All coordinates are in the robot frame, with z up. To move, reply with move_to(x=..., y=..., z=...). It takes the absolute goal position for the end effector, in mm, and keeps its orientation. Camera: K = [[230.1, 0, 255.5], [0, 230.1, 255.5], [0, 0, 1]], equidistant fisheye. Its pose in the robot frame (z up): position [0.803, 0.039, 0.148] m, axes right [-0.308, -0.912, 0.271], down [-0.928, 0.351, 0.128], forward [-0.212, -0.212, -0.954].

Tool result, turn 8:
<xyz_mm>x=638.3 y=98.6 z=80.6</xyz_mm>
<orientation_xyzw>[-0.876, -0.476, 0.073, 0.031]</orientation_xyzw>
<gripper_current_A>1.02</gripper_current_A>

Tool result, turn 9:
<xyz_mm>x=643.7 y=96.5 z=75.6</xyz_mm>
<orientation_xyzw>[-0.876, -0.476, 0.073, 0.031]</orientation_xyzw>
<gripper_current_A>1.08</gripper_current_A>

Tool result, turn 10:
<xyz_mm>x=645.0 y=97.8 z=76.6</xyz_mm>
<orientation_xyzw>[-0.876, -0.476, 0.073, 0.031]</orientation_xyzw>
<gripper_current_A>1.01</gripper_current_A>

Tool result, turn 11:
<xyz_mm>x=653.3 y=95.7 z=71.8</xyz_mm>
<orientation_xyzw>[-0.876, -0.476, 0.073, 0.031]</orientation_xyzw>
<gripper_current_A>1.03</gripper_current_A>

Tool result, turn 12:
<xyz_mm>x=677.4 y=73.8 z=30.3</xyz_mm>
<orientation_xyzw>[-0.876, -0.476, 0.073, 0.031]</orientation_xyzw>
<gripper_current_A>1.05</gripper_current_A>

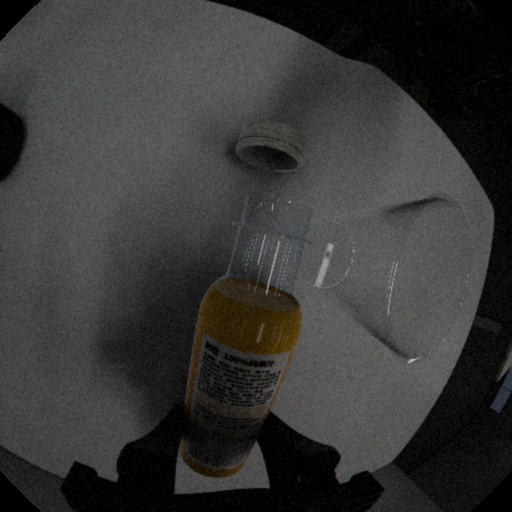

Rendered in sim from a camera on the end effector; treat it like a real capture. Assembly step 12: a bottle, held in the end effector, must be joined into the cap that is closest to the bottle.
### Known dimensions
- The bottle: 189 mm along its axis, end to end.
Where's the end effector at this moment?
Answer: x=677.4 y=73.8 z=30.3
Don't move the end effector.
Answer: move_to(x=677.4, y=73.8, z=30.3)
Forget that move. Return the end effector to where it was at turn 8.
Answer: move_to(x=638.3, y=98.6, z=80.6)
